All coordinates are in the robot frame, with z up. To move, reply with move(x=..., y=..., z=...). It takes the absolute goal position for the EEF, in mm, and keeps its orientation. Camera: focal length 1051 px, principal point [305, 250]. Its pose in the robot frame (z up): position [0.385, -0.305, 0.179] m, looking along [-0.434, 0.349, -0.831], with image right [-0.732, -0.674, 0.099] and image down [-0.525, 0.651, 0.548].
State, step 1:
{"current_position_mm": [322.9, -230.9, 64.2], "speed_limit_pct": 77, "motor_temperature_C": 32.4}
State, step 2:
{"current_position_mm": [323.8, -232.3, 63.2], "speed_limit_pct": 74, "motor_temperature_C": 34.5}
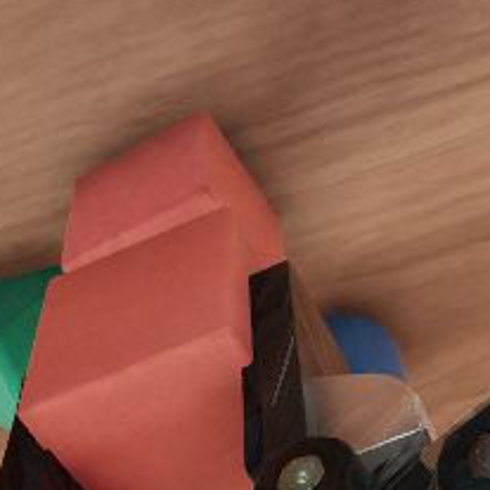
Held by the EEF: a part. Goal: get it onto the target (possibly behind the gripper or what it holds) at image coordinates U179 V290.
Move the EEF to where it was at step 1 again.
move(x=322.9, y=-230.9, z=64.2)
